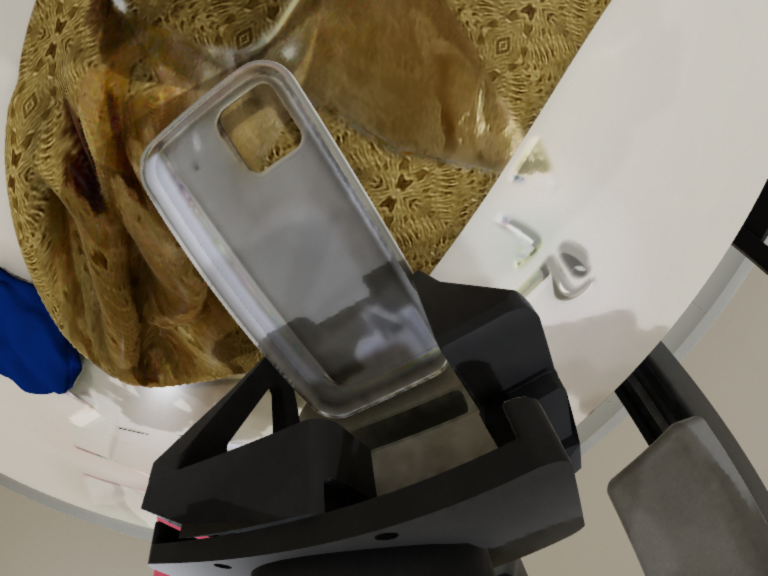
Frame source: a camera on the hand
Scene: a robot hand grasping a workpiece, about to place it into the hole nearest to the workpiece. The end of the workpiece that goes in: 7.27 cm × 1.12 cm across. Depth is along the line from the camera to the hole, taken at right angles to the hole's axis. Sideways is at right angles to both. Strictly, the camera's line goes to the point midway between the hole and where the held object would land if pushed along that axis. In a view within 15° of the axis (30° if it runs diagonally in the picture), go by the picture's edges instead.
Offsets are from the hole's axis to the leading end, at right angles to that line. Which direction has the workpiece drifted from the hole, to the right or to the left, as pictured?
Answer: It has drifted to the right.
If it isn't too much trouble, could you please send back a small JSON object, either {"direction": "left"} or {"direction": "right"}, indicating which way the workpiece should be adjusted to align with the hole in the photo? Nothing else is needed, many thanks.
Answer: {"direction": "left"}
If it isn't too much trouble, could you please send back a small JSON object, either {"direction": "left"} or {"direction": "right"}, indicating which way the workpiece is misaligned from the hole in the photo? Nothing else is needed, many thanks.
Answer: {"direction": "right"}
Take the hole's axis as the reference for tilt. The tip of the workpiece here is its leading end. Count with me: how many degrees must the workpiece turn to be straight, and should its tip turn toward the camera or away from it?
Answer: 14 degrees, away from the camera.
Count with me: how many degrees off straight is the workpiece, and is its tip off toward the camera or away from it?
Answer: 14 degrees, toward the camera.
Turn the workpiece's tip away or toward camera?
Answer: away
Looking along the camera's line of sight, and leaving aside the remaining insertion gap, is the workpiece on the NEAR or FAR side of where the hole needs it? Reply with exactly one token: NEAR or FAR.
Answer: FAR
